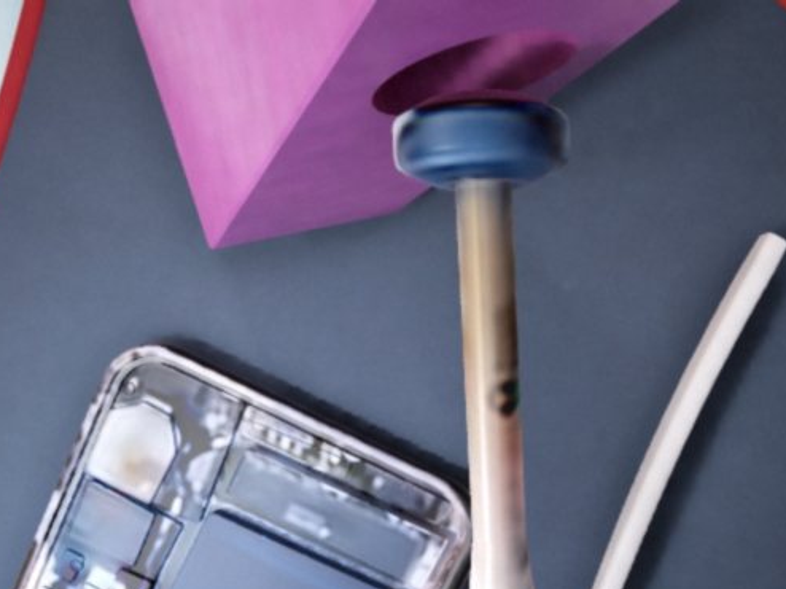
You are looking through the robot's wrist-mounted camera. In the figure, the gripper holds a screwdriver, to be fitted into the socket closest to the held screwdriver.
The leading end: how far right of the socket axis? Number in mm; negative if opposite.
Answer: -0.2
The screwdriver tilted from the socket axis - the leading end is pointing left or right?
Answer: Right
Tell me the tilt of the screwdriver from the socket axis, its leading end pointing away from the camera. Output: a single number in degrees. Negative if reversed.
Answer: 0
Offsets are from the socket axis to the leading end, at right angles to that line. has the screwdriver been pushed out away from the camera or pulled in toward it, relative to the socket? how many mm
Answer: pushed out away from the camera, 1.6 mm
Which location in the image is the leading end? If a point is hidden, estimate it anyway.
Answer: (480, 102)
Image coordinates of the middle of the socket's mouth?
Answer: (474, 76)
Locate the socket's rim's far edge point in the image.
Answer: (481, 103)
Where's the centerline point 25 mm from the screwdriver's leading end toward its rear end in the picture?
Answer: (489, 338)
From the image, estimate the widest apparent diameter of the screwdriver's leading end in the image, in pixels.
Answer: 159
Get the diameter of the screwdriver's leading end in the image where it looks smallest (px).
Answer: 40
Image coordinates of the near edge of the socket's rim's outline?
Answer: (465, 42)
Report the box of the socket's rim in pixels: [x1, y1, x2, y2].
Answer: [371, 29, 577, 115]
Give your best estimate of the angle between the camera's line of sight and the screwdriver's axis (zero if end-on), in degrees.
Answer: 77
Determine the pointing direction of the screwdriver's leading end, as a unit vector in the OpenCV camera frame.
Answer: [-0.03, -0.98, -0.17]
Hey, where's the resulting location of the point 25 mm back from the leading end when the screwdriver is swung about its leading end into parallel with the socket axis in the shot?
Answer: (541, 330)
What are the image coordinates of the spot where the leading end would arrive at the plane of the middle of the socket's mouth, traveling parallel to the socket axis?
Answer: (474, 81)
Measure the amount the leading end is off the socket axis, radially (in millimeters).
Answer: 1.6
